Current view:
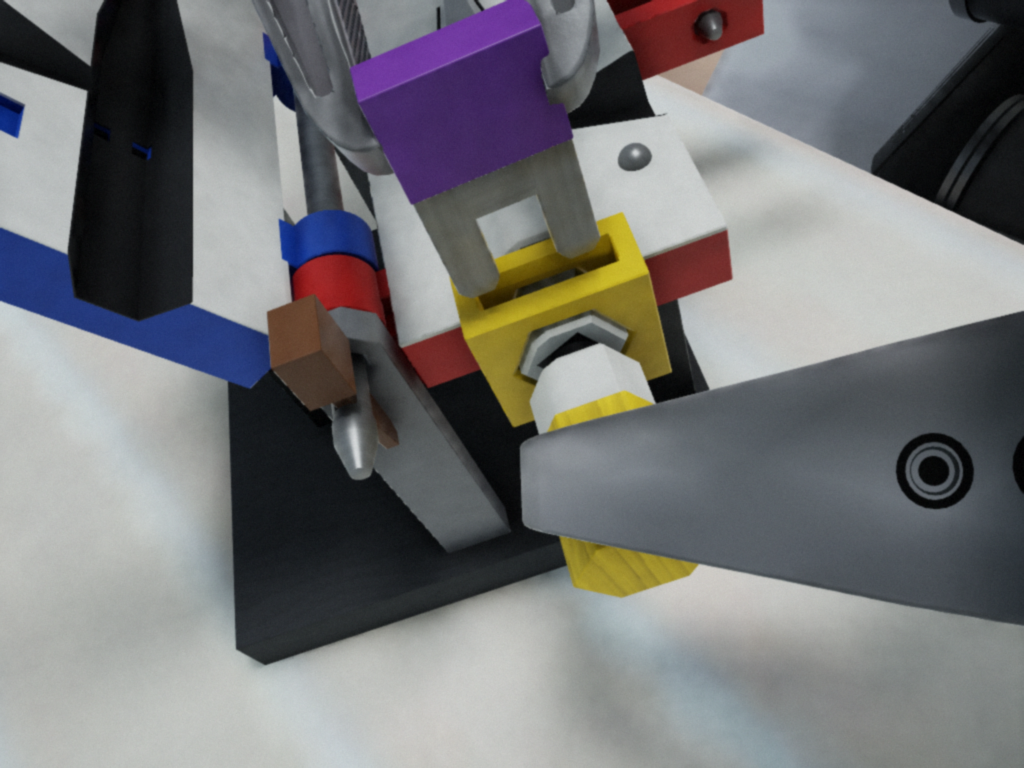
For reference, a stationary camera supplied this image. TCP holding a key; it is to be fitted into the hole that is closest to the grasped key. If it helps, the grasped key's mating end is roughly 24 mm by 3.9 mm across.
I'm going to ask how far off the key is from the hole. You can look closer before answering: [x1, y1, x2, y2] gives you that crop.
[340, 0, 770, 430]
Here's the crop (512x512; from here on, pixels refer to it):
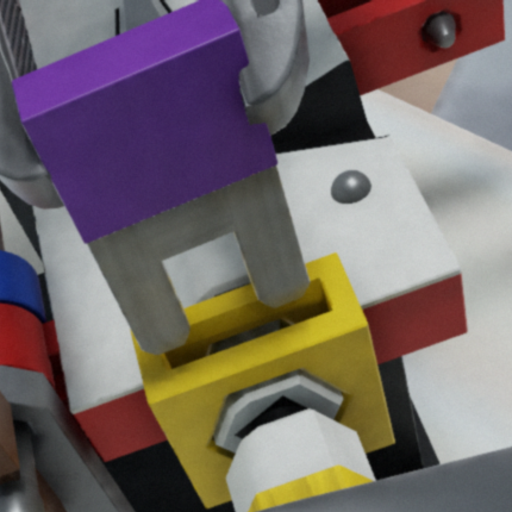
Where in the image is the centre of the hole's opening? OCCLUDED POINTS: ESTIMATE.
(243, 324)
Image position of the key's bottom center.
(227, 322)
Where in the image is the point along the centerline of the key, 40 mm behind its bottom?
(129, 75)
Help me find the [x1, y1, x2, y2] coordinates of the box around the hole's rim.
[156, 278, 332, 370]
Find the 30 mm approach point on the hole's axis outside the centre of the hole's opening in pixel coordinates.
(181, 162)
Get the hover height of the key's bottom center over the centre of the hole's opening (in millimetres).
5.0 mm
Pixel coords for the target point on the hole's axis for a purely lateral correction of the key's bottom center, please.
(234, 300)
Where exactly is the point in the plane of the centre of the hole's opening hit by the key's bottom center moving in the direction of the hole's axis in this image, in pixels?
(236, 345)
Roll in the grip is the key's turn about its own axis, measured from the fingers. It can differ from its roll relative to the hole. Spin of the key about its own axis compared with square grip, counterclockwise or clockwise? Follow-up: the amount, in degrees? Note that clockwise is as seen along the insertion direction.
counterclockwise, 7°
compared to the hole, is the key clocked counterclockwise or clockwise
counterclockwise
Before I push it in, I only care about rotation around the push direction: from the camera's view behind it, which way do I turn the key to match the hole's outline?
Clockwise
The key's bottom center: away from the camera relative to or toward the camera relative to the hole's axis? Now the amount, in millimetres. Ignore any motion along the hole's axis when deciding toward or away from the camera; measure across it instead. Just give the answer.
toward, 3.2 mm
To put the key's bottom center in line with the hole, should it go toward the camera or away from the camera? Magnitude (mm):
away, 3.2 mm
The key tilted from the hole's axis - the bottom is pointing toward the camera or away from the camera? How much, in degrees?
toward, 1°
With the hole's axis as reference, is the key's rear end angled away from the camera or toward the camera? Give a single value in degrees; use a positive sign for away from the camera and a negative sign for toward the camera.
+1
